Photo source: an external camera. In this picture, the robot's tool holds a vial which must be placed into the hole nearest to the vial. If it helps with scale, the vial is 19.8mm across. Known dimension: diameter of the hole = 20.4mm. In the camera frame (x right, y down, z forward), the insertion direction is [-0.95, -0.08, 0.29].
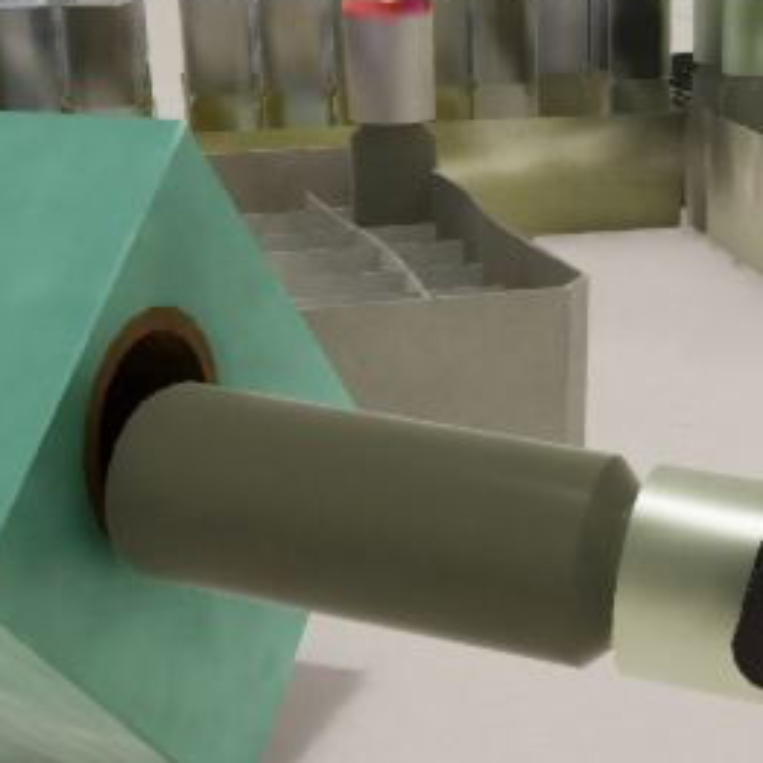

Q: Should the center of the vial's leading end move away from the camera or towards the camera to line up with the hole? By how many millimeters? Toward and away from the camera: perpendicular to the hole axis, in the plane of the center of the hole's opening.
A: away, 3 mm
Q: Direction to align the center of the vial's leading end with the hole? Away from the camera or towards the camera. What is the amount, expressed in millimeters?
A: away, 3 mm
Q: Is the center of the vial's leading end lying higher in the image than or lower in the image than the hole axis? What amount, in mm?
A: lower, 5 mm
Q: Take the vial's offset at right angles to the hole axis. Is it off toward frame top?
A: No
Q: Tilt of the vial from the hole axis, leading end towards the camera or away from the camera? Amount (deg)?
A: towards, 1°
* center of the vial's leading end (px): (155, 476)
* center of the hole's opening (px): (156, 429)
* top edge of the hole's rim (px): (170, 329)
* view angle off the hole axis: 59°
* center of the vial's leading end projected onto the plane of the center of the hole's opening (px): (136, 474)
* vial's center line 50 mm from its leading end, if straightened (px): (637, 534)
